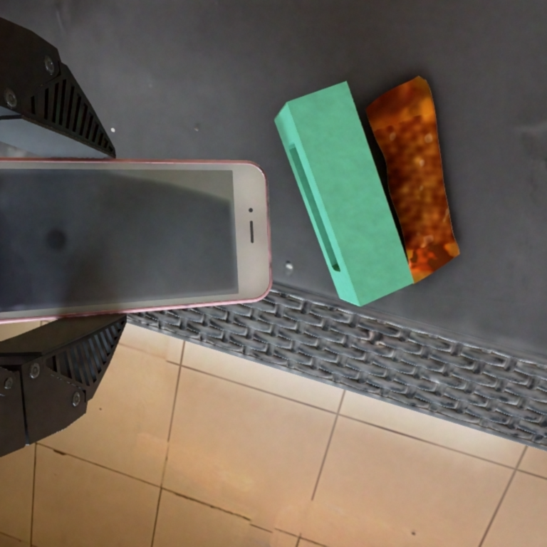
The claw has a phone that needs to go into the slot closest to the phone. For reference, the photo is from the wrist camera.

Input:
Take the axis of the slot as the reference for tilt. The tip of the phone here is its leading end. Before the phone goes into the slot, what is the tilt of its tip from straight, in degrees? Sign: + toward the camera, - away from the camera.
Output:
-7°
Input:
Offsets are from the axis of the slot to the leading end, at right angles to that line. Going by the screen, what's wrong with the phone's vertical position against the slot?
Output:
It's low
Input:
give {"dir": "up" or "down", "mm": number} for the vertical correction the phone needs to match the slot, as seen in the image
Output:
{"dir": "up", "mm": 2.4}
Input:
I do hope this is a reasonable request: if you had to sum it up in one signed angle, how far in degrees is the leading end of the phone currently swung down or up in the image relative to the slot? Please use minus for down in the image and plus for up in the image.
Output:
-19°
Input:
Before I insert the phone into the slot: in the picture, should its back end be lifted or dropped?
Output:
Dropped
